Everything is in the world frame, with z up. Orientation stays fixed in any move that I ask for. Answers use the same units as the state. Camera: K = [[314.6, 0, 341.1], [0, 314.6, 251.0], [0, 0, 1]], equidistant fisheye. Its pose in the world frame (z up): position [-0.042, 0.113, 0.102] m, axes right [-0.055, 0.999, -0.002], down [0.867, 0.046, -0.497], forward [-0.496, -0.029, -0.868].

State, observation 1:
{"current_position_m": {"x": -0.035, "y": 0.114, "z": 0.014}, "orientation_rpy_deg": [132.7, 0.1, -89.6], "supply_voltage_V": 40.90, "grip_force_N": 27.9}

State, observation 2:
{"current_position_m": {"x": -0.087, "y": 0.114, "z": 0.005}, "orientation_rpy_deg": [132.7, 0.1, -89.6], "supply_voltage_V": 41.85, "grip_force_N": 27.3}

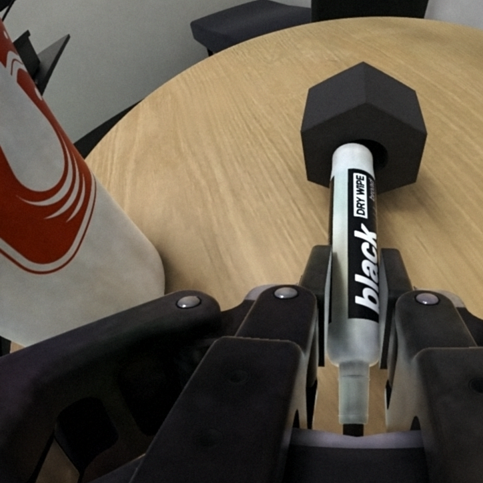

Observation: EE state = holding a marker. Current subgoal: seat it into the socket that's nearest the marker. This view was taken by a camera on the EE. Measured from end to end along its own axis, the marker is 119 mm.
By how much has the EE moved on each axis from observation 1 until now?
{"x": -0.052, "y": 0.000, "z": -0.009}
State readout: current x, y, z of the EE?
{"x": -0.087, "y": 0.114, "z": 0.005}
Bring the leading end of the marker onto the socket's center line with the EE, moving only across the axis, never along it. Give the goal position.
{"x": -0.087, "y": 0.119, "z": 0.003}
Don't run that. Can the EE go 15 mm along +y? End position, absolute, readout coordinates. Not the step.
{"x": -0.087, "y": 0.129, "z": 0.005}
